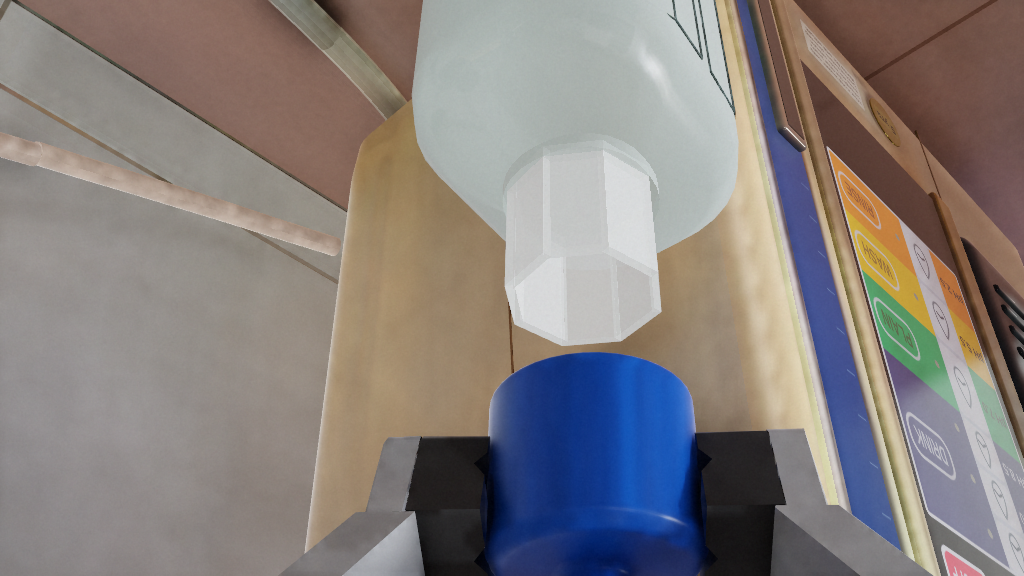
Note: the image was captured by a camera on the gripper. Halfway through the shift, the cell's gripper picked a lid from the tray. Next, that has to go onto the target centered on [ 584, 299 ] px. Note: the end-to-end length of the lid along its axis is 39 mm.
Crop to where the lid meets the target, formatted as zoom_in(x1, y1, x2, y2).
zoom_in(240, 46, 770, 576)
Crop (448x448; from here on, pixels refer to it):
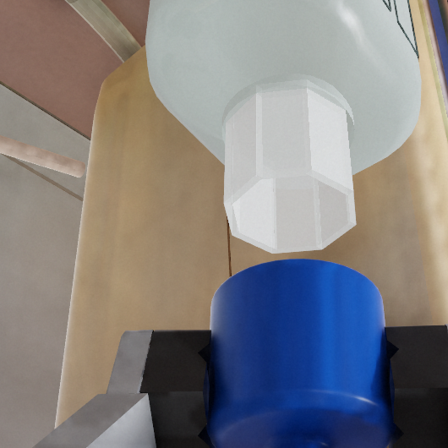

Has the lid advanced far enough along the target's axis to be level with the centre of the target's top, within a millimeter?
No

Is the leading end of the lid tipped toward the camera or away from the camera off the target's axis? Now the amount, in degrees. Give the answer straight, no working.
Toward, 1.4°

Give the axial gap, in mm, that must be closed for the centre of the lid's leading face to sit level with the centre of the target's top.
14 mm

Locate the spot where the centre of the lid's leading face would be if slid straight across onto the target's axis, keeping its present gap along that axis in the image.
(293, 279)

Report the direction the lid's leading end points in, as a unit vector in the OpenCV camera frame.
[0.02, -0.79, 0.62]

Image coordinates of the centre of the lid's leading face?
(296, 304)

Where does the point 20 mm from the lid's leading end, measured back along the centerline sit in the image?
(300, 414)

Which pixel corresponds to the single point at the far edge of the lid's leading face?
(297, 346)

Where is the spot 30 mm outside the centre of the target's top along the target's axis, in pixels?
(296, 368)

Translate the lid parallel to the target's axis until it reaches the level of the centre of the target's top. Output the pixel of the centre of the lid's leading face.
(293, 240)

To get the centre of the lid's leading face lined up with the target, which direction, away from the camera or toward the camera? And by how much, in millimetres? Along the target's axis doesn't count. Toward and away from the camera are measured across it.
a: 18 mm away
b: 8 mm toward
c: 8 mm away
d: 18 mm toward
b

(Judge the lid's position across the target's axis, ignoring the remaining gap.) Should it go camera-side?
Yes.
